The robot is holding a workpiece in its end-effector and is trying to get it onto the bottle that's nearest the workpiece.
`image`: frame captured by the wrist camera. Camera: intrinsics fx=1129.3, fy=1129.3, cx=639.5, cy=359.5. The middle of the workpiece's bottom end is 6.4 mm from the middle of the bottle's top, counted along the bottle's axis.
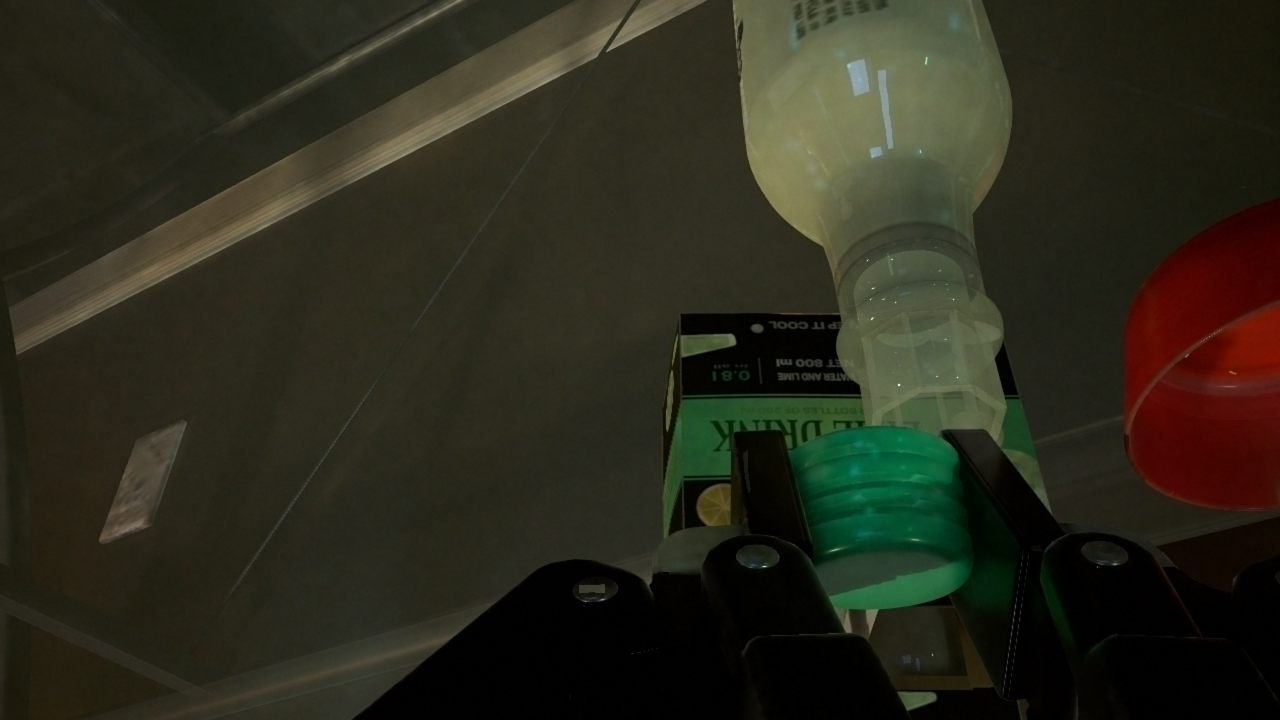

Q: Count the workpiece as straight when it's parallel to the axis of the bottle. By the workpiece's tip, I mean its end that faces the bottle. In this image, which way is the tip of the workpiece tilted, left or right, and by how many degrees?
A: Right, 2 degrees

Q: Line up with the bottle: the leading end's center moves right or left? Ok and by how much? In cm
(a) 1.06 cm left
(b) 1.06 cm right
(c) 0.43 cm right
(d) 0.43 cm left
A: b

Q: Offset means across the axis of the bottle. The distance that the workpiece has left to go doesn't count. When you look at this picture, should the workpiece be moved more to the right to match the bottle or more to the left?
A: right

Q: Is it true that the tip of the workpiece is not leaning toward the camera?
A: No
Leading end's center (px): (867, 464)
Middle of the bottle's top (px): (936, 426)
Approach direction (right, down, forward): [0.01, -0.77, 0.64]
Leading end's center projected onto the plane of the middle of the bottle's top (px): (861, 428)
